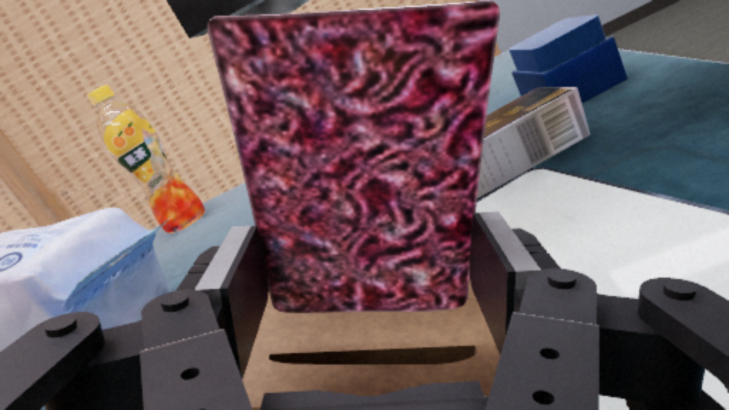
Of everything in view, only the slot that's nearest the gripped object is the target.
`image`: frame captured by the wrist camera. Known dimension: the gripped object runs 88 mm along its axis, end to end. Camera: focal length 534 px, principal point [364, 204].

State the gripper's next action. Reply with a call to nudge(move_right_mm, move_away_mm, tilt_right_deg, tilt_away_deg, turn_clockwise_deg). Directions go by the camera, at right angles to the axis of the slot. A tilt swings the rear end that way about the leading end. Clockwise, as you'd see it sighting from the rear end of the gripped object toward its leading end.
nudge(-0.3, -8.7, 0, 8, 0)
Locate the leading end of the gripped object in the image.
[370, 310]
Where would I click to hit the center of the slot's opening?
[372, 358]
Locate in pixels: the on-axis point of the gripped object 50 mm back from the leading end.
[361, 171]
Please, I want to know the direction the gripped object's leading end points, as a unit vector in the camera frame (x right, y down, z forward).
[0.04, 0.77, 0.63]
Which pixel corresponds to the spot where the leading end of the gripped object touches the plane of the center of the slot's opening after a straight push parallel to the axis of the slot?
[371, 336]
